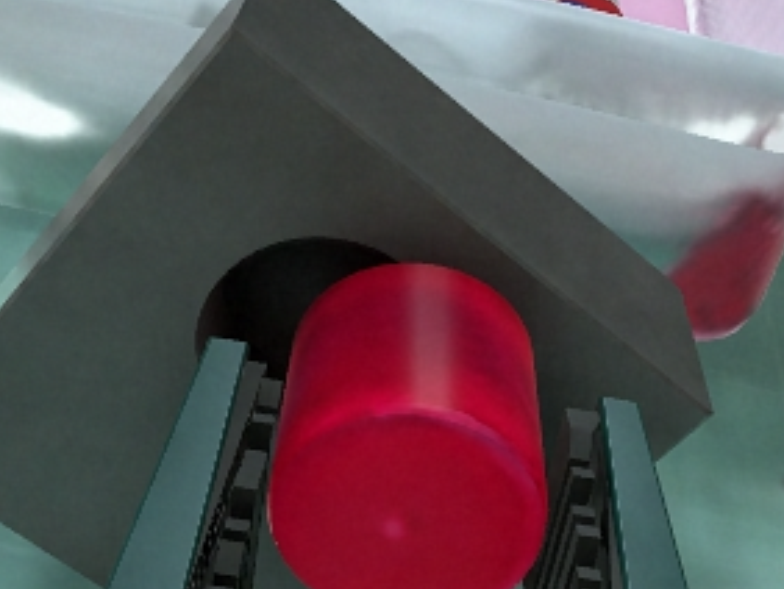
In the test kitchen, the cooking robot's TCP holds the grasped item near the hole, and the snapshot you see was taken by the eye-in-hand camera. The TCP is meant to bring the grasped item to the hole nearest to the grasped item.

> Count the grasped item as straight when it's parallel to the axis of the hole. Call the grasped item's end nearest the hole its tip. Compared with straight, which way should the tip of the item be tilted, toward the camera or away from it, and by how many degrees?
Away from the camera, 3°
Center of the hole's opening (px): [321, 349]
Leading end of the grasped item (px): [411, 363]
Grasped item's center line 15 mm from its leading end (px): [405, 442]
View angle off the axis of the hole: 32 degrees
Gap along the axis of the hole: 2 mm
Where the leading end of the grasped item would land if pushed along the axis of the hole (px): [412, 355]
